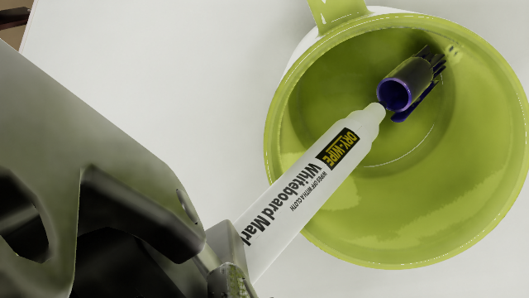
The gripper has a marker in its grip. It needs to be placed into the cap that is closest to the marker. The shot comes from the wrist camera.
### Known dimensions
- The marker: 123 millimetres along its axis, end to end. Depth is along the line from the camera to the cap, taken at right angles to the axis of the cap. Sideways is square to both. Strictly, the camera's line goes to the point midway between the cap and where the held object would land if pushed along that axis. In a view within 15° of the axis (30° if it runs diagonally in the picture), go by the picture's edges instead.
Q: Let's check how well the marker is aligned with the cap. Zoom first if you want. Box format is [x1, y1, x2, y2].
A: [340, 20, 480, 160]
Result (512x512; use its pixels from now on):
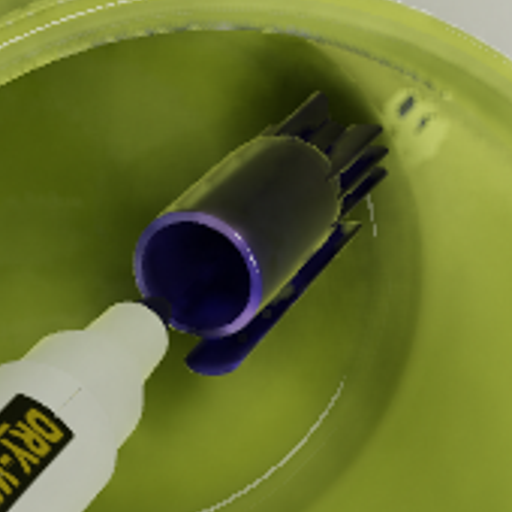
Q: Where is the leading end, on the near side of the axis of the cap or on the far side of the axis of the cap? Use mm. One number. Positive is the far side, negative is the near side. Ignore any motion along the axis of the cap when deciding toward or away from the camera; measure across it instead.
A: -8.0
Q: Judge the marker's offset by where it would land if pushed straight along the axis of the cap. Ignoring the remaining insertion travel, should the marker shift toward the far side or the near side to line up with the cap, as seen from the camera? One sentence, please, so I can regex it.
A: It should shift toward the far side.
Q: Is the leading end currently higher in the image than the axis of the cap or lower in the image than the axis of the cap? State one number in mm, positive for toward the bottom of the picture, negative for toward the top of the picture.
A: -0.3
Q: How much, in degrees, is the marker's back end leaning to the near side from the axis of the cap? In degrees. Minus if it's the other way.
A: 2.3
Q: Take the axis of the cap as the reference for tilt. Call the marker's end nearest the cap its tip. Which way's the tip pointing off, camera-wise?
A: Away from the camera.
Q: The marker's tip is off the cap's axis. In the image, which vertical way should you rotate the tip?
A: Down
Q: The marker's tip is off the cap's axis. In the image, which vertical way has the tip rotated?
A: Up
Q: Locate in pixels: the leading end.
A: (163, 302)
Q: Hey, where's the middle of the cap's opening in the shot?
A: (195, 276)
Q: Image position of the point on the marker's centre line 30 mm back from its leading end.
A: (34, 441)
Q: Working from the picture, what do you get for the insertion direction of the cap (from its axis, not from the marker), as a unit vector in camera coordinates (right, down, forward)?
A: [0.59, -0.48, 0.65]
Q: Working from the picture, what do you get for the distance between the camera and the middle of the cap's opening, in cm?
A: 23.1 cm
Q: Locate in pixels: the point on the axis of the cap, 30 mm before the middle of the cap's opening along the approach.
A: (66, 399)
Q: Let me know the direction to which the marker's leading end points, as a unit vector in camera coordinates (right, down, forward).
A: [0.55, -0.48, 0.68]
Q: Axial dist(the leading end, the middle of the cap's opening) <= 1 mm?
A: No
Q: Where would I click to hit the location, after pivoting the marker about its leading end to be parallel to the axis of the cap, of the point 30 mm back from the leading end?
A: (19, 440)
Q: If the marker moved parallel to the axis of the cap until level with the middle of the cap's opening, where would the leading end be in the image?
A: (238, 232)
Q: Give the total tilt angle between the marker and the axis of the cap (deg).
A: 2.9°
